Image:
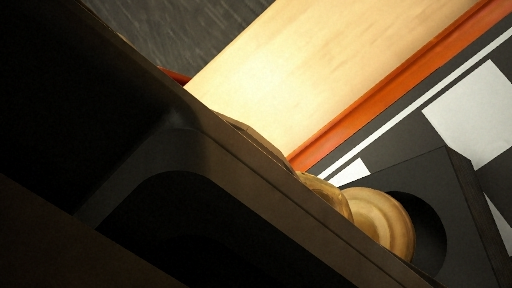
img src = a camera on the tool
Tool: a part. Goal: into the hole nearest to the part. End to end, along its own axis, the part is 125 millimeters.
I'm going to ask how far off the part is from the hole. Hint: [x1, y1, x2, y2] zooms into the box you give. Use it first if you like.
[270, 58, 500, 288]
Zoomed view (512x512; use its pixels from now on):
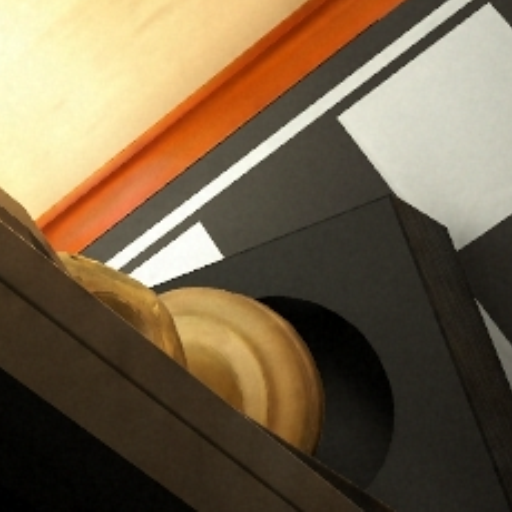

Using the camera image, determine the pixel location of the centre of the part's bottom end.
[212, 405]

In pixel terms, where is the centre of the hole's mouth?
[279, 407]

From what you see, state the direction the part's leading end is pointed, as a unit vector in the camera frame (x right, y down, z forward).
[0.53, 0.21, 0.82]

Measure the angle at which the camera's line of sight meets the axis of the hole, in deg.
19°

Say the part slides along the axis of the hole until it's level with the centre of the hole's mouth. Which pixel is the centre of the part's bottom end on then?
[279, 407]

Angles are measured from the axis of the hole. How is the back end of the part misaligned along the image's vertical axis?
Tilted up
